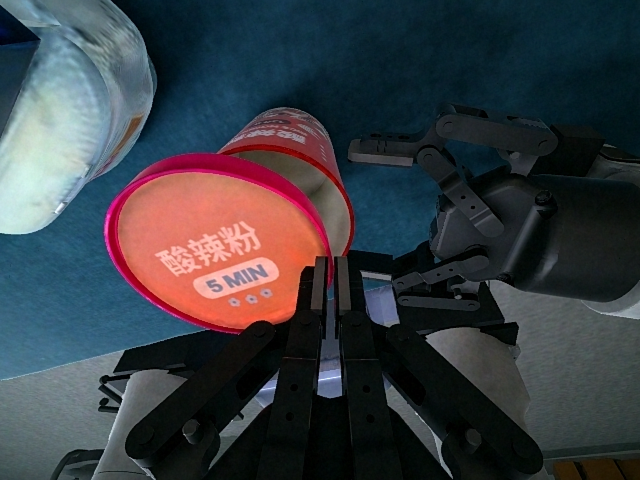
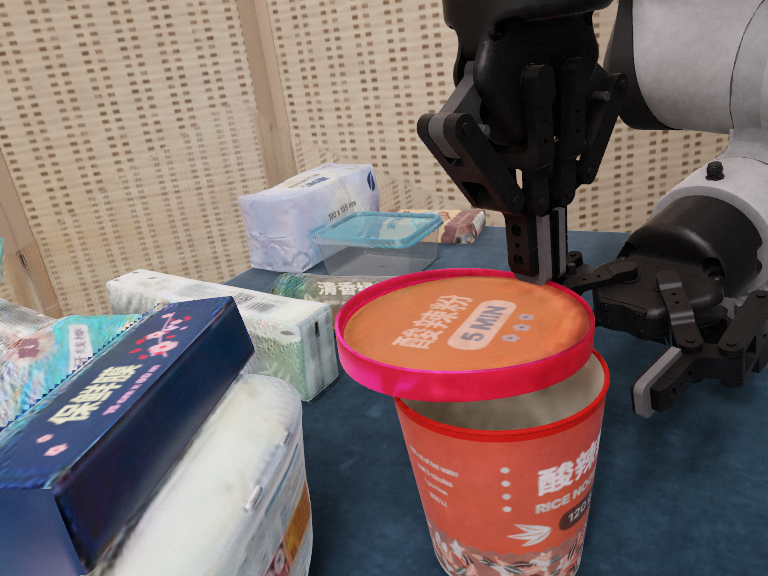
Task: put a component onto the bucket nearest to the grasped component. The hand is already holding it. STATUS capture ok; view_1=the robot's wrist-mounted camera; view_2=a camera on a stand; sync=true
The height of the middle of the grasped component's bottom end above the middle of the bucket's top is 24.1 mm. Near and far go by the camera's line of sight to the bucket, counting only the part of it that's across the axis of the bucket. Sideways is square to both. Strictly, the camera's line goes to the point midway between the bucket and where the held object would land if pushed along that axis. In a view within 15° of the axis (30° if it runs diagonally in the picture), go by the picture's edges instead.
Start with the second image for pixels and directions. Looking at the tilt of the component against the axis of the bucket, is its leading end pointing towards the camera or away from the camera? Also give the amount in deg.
0°
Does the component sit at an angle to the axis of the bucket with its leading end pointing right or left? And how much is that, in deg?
Right, 1°
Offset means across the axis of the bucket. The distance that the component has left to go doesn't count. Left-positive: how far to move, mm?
-15.0 mm
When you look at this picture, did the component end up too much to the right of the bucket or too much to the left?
left
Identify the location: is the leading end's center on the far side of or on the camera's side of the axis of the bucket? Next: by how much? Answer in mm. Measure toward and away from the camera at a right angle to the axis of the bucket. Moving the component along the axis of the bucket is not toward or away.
Camera's side, 11.9 mm
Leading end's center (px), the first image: (229, 253)
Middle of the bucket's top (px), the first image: (268, 230)
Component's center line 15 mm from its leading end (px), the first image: (222, 271)
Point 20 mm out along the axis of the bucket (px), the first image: (263, 251)
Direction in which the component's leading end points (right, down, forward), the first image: [0.02, -0.62, 0.79]
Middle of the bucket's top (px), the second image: (494, 368)
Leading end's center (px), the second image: (462, 339)
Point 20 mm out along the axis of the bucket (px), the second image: (492, 333)
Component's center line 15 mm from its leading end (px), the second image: (459, 310)
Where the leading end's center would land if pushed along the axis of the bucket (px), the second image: (465, 382)
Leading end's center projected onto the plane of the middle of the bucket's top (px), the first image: (238, 228)
